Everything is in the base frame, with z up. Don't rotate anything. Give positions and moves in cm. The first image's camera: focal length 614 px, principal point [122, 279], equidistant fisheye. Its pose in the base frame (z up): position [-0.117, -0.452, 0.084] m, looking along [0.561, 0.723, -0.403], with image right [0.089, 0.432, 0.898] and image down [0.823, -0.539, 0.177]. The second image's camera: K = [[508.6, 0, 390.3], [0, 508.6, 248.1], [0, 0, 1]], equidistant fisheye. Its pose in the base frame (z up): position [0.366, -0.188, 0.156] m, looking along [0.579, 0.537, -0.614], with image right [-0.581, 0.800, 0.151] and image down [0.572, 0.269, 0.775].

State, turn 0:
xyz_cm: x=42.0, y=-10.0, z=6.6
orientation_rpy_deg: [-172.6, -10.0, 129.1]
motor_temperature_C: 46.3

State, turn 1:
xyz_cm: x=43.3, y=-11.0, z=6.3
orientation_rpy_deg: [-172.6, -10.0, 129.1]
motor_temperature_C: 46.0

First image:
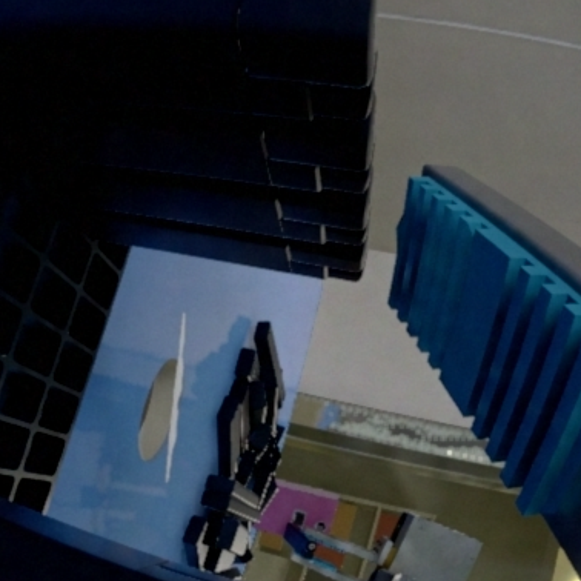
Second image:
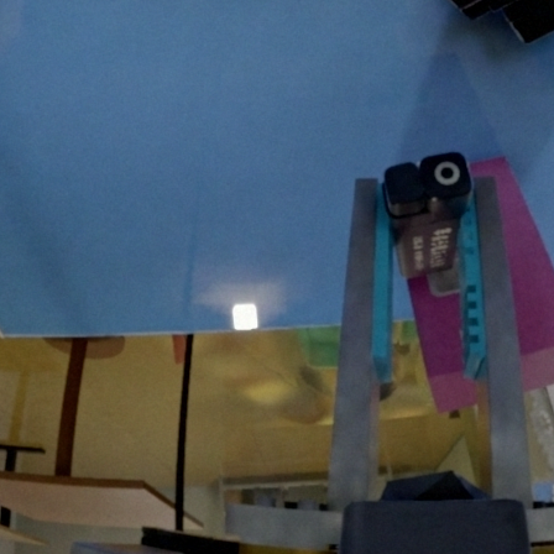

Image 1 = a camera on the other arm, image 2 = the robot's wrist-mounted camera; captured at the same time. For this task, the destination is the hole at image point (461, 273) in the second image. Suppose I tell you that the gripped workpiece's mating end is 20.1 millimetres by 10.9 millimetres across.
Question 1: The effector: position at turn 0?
x=42.0, y=-10.0, z=6.6

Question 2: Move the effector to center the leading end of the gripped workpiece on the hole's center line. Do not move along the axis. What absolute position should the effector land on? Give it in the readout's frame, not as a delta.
x=42.4, y=-10.2, z=6.9
